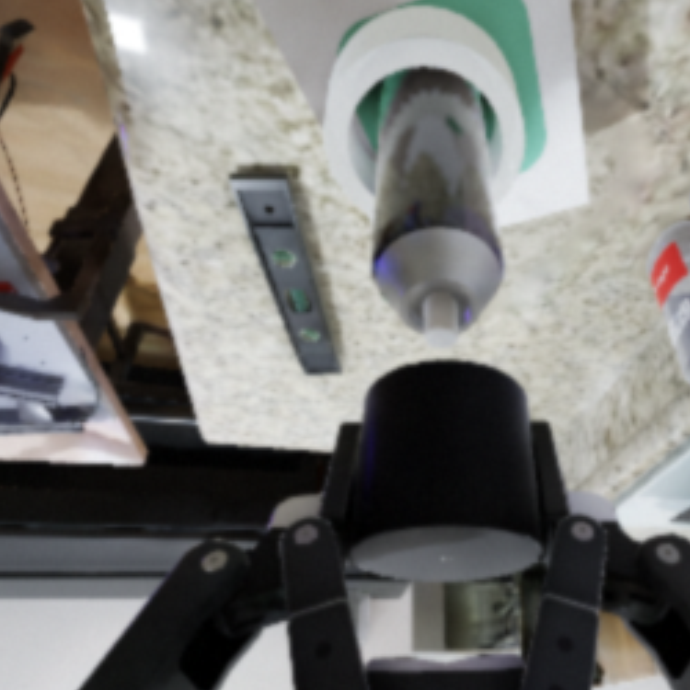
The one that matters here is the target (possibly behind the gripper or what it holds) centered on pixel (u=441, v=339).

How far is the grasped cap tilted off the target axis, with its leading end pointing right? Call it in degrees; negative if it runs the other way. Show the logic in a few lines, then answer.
Leading end at [446, 409]
30 mm back along its center line: [447, 498]
If it were straight, that would be at [450, 498]
The difference has a component of 3.4 px left
At about 3.53 px/mm, that's 3.4 / 3.53 = 1.0 mm
Its tail end leans asin(1.0 / 30) = 2° that way, so its leading end points right
Answer: 2

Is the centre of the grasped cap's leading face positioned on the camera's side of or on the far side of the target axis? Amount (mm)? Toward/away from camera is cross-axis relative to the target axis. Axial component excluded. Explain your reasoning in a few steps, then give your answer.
Leading end at [446, 409], target at [441, 339]
Gap along the axis ≈ 30.0 mm
Pushed straight on, it lands at [443, 336]
Its miss has a component of 3.2 px towards the camera
Scale that way ≈ 1.88 px/mm
Offset = 3.2 / 1.88 = 1.7 mm
Answer: 1.7 mm to the camera's side

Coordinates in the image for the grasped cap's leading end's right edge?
[527, 407]

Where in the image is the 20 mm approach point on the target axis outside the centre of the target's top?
[443, 386]

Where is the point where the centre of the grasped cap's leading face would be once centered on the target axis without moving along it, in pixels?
[444, 412]
